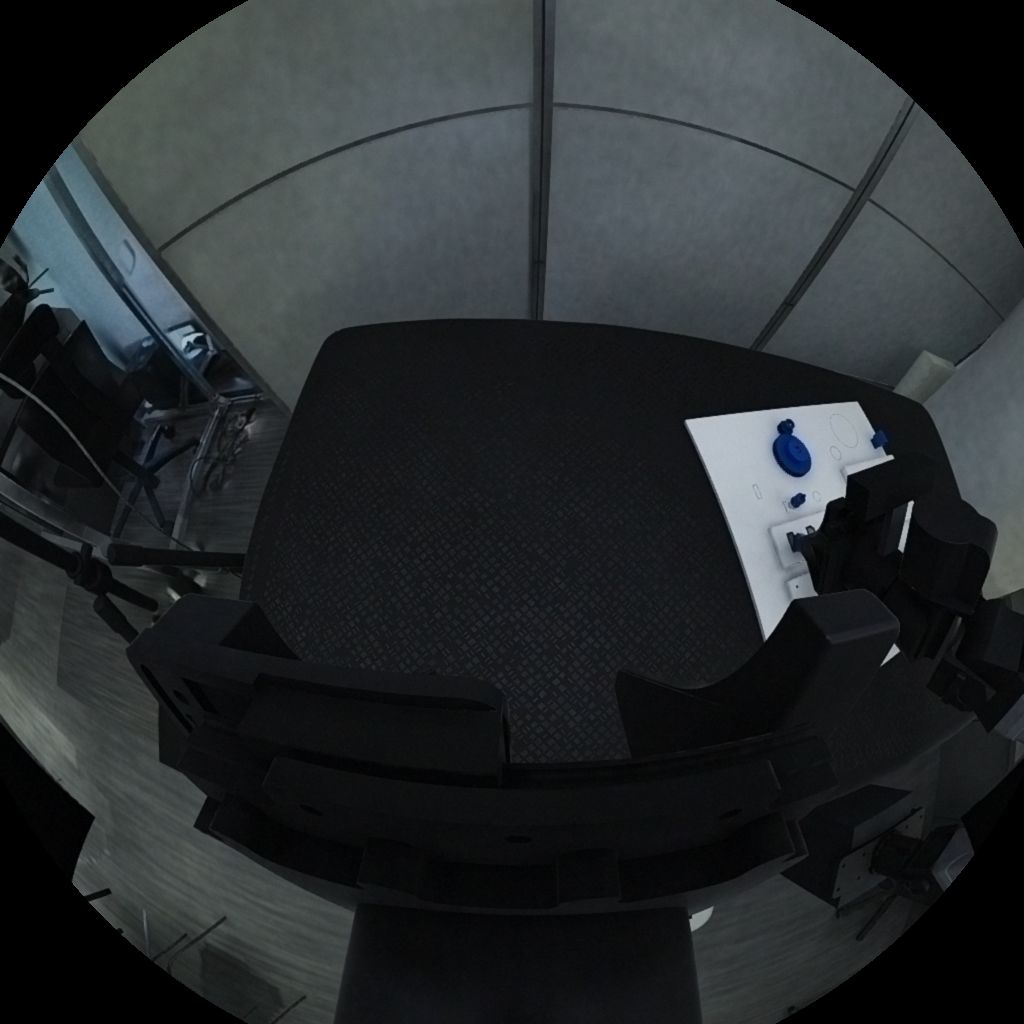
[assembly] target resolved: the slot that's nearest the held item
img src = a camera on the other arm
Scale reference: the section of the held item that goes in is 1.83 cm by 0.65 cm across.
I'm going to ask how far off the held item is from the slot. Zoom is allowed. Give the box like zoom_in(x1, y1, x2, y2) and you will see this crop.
zoom_in(750, 500, 850, 600)
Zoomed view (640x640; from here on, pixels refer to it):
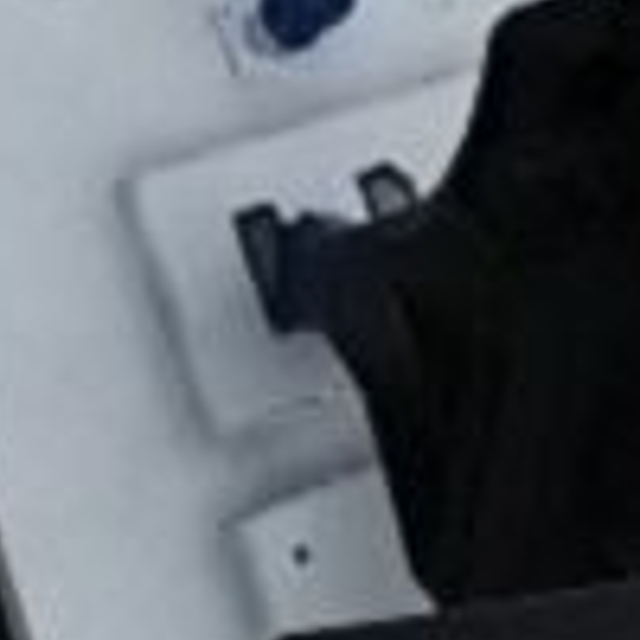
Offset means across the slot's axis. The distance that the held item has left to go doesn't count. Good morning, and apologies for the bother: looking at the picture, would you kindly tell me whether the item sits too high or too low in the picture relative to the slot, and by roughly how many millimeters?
Too low, by 2.2 mm
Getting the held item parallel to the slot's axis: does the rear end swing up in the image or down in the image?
up
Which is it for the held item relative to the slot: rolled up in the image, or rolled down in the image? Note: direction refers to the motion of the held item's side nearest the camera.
up
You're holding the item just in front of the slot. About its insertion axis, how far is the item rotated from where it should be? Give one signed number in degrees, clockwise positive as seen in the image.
+22°
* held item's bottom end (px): (288, 274)
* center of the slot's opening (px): (274, 268)
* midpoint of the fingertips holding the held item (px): (329, 259)
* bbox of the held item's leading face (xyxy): [270, 221, 306, 326]
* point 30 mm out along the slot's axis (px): (369, 213)
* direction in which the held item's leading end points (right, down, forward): [0.18, 0.10, 0.98]
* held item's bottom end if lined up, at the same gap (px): (284, 262)
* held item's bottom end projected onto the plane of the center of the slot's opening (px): (278, 279)
